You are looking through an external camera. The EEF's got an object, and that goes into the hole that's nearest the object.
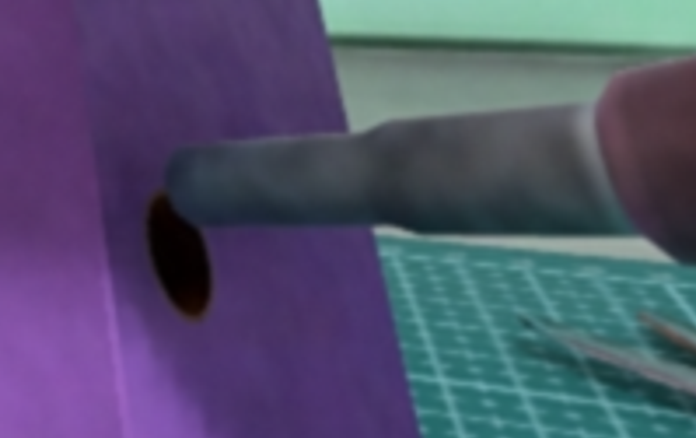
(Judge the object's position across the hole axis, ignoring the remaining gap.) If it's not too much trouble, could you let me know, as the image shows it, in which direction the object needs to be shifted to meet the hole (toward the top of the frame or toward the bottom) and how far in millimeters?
Toward the bottom of the frame, 5 mm
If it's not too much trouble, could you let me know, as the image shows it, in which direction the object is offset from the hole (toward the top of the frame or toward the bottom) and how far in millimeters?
Toward the top of the frame, 5 mm
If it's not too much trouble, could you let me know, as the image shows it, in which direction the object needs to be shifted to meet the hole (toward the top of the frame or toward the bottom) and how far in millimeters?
Toward the bottom of the frame, 5 mm
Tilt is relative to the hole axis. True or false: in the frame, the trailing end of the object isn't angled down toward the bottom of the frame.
False
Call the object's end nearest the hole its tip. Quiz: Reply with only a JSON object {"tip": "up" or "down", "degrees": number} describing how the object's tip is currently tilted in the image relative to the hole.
{"tip": "up", "degrees": 2.6}
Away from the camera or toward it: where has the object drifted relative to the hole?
Toward it
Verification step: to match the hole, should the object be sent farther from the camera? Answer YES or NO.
YES
